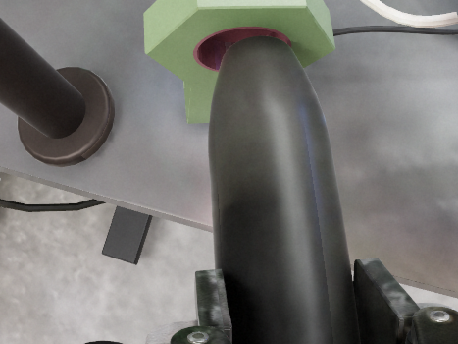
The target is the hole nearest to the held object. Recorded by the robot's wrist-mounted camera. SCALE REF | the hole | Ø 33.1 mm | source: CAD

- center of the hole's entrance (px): (242, 51)
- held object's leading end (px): (257, 56)
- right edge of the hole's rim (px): (289, 46)
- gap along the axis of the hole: 4.0 mm
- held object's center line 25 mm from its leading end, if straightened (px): (264, 124)
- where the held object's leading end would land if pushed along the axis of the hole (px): (256, 46)
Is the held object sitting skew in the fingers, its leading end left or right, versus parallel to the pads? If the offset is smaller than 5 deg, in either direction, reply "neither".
neither
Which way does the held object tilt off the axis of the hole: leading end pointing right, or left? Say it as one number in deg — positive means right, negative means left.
-1
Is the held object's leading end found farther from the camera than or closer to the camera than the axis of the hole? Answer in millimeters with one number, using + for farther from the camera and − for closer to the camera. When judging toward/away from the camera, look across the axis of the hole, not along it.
-2.4
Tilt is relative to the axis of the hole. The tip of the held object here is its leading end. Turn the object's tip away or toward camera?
toward
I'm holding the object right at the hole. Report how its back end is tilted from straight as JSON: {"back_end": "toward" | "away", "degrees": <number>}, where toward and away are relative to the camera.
{"back_end": "toward", "degrees": 11}
